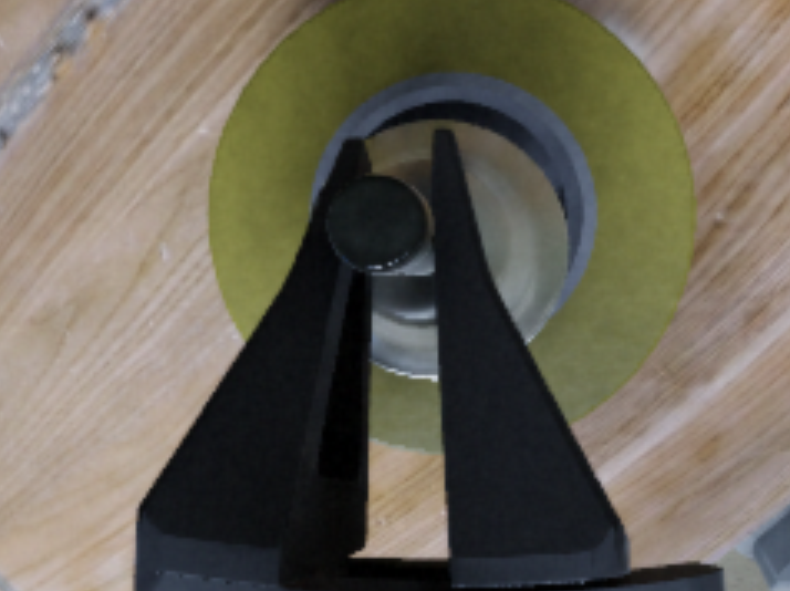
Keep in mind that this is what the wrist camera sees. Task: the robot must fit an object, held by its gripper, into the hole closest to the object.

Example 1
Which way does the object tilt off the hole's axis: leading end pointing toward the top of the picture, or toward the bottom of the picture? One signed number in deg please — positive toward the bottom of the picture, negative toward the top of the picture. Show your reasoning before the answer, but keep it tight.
Leading end at (435, 249)
50 mm back along its center line: (420, 243)
If it were straight, that would be at (437, 255)
The difference has a component of 12.2 px toward the top of the picture
At about 4.26 px/mm, that's 12.2 / 4.26 = 2.9 mm
Its tail end leans asin(2.9 / 50) = 3° that way, so its leading end points toward the bottom of the picture
=> 3
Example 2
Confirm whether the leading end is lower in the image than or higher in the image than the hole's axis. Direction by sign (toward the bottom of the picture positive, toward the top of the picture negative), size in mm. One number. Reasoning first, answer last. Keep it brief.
Leading end at (435, 249), hole at (454, 213)
Gap along the axis ≈ 13.6 mm
Pushed straight in, it lands at (435, 247)
Its miss has a component of 34.8 px toward the bottom of the picture
Scale that way ≈ 3.15 px/mm
Offset = 34.8 / 3.15 = 11.0 mm
=> 11.0
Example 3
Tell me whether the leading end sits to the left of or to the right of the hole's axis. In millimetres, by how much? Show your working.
Leading end at (435, 249), hole at (454, 213)
Gap along the axis ≈ 13.6 mm
Pushed straight in, it lands at (435, 247)
Its miss has a component of 18.7 px to the left
Scale that way ≈ 3.19 px/mm
Offset = 18.7 / 3.19 = 5.9 mm
=> left, 5.9 mm
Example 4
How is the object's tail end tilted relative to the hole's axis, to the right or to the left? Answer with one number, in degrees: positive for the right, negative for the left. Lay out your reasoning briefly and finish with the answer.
Leading end at (435, 249)
50 mm back along its center line: (420, 243)
If it were straight, that would be at (437, 255)
The difference has a component of 16.8 px to the left
At about 4.33 px/mm, that's 16.8 / 4.33 = 3.9 mm
Its tail end leans asin(3.9 / 50) = 4° that way, so its leading end points to the right
=> -4
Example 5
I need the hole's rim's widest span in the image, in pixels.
259 px
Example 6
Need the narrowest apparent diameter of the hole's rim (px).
254 px
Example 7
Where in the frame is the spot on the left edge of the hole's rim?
(323, 210)
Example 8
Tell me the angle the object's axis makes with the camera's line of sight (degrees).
4°
